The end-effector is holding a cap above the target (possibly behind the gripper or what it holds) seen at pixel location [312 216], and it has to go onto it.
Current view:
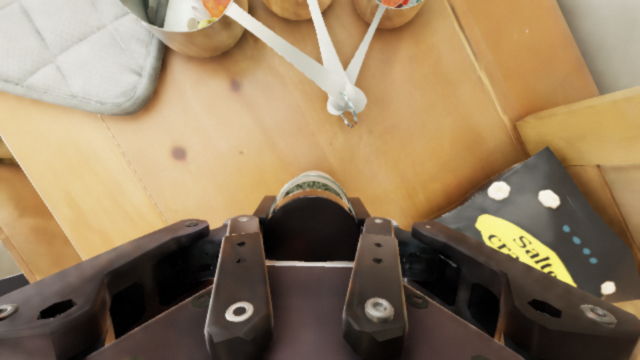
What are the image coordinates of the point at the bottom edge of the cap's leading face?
[312, 271]

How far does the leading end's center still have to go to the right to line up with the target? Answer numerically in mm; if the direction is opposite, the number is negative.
-0.1

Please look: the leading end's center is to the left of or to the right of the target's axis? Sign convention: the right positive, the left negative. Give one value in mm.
0.1

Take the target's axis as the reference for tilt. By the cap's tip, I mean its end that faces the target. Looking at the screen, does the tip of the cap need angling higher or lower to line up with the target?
Lower

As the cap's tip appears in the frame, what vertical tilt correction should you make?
Tip tilted down

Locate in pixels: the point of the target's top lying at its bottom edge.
[312, 254]

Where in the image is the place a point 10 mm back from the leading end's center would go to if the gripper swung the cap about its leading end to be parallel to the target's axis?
[311, 237]

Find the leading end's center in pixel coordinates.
[312, 231]

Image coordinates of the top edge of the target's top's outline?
[312, 178]

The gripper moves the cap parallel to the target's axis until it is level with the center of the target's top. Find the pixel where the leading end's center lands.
[312, 228]

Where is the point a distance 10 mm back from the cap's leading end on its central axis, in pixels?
[311, 241]

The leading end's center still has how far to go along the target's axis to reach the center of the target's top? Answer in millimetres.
Can't tell exactly when looking along the axis: probably 1 to 15 mm. A look from the side would help.

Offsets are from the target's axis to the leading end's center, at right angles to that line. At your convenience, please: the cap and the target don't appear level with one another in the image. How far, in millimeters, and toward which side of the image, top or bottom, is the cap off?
Toward the bottom, 6.3 mm

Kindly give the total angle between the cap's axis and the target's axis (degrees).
9 degrees
